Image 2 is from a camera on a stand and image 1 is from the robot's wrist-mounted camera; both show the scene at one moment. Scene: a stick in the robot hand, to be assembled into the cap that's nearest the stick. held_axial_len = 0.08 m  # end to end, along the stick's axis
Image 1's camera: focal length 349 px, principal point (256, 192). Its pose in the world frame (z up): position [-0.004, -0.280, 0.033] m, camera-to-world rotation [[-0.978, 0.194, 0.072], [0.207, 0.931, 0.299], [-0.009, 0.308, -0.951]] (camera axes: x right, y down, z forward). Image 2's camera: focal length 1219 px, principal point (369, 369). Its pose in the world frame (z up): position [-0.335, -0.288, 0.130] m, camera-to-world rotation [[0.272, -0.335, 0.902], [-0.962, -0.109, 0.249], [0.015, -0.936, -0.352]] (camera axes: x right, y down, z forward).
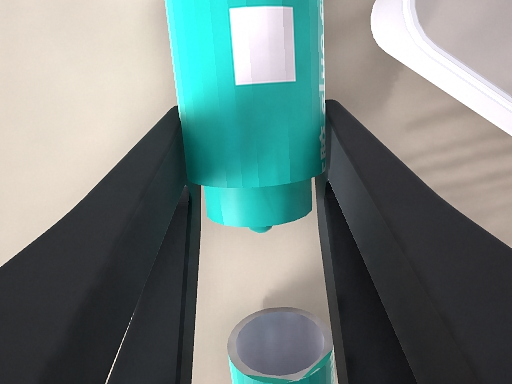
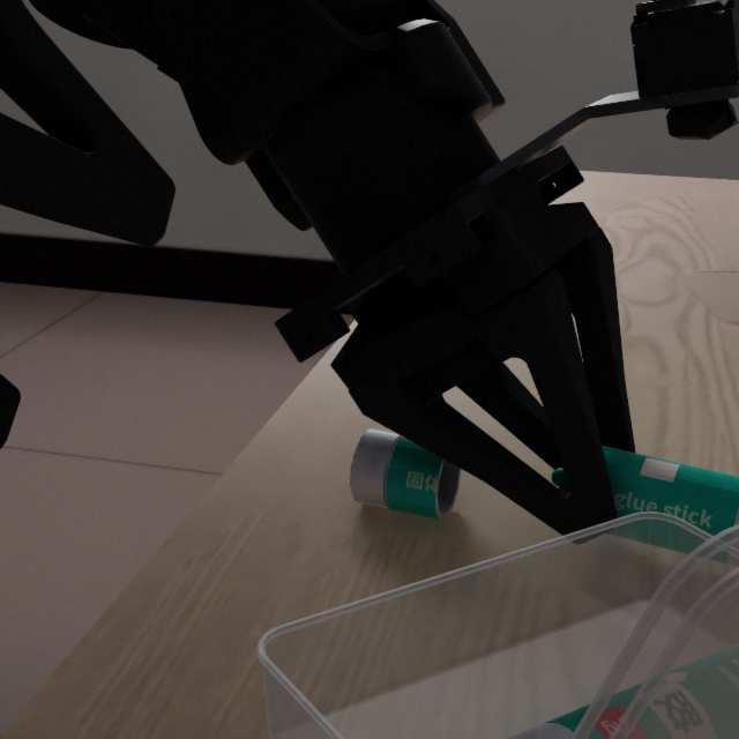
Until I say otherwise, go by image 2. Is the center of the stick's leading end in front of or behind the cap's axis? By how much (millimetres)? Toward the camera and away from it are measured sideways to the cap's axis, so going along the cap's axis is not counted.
in front, 2 mm
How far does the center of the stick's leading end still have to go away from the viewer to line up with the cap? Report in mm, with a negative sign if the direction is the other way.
+2
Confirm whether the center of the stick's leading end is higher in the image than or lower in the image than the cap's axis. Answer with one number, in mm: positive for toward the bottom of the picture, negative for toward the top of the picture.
-7
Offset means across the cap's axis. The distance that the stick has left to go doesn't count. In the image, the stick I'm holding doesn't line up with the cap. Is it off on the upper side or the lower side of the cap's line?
upper
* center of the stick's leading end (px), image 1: (261, 232)
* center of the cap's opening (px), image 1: (279, 339)
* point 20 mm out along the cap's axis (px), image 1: (272, 266)
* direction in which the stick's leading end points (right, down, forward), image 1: [0.07, 0.96, 0.27]
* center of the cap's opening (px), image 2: (448, 481)
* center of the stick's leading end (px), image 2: (551, 475)
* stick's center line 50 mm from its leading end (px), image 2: (720, 514)
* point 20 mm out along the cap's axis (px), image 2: (511, 492)
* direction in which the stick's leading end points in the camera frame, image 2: [-0.91, -0.19, 0.36]
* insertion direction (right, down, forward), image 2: [-0.93, -0.14, 0.35]
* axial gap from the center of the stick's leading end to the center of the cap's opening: 32 mm
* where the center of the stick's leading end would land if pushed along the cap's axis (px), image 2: (451, 457)
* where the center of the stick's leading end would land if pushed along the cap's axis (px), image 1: (274, 364)
